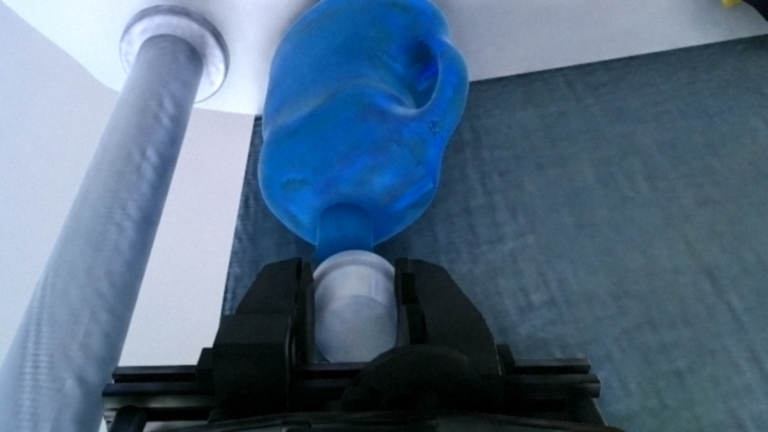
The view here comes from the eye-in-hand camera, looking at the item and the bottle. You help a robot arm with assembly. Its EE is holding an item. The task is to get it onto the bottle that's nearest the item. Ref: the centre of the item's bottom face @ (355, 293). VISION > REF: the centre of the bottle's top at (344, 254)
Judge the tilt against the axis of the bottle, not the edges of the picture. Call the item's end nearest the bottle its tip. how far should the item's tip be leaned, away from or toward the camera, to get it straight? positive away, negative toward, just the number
-25°
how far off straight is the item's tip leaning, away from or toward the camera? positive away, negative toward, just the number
+25°
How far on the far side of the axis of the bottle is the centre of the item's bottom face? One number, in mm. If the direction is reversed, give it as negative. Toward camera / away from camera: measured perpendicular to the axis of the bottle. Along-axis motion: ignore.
+7.3
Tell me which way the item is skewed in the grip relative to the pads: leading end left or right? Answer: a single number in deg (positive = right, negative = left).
+1
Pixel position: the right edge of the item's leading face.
(402, 294)
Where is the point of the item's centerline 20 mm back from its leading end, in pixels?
(355, 326)
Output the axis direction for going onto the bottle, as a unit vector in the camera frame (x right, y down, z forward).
[-0.02, -0.68, 0.73]
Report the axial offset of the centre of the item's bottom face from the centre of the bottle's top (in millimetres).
7.7 mm
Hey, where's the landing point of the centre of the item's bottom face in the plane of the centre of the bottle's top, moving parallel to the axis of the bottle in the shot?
(356, 272)
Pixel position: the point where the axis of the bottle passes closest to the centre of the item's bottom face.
(343, 275)
